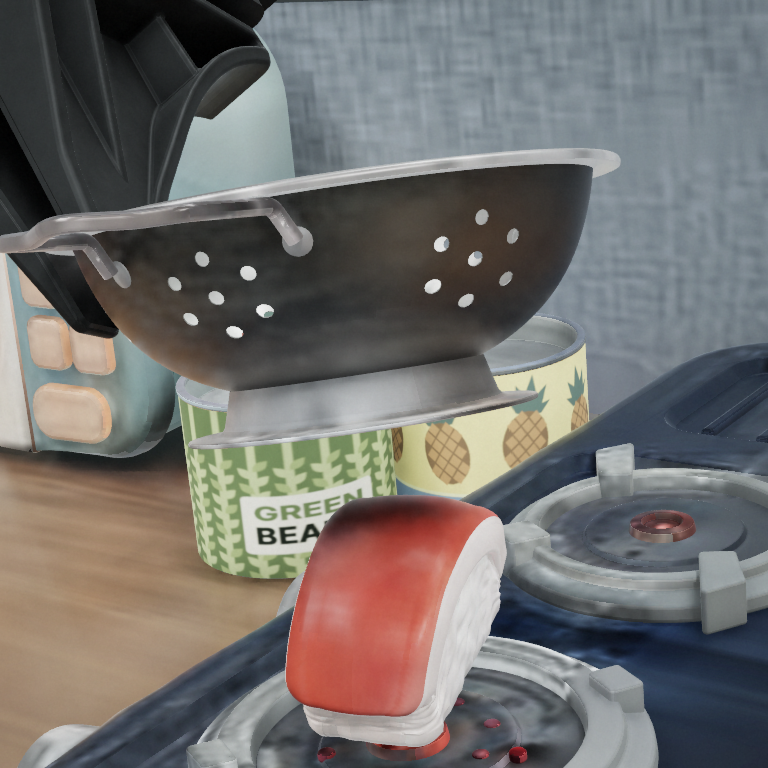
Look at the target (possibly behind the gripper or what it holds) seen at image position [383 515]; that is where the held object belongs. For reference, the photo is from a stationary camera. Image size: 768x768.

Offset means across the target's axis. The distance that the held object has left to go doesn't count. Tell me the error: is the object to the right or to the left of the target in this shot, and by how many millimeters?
To the left, 1.7 millimeters
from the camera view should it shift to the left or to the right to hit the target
to the right
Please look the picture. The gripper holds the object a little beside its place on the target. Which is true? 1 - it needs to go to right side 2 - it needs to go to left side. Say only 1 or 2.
1
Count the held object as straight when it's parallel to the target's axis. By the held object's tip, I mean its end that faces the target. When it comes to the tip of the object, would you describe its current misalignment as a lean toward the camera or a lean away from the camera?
Toward
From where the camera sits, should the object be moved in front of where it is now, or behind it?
behind
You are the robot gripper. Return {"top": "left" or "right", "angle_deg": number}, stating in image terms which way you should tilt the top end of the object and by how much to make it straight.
{"top": "right", "angle_deg": 3}
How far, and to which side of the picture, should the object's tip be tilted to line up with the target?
3° to the left
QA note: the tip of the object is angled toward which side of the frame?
Right
